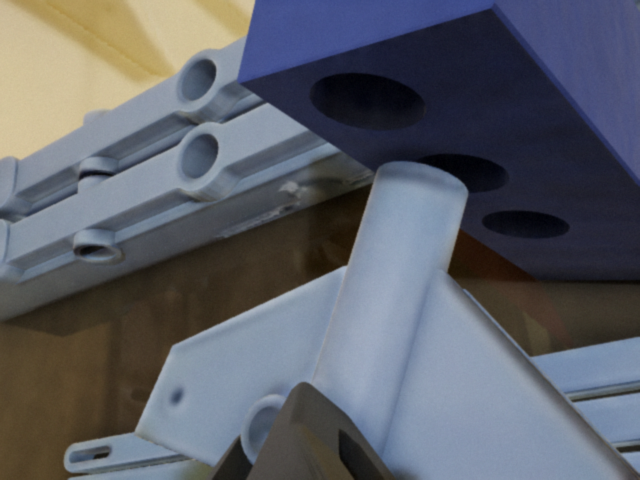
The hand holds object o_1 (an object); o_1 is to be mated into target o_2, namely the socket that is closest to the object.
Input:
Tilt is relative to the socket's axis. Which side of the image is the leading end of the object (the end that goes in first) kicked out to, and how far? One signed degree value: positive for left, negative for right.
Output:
-7°
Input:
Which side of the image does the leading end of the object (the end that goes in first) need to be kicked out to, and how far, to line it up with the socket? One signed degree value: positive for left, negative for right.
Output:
7°
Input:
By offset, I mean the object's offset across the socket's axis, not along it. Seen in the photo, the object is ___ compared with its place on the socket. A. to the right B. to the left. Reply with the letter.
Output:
B
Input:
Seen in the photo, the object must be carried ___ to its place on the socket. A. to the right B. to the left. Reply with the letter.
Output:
A
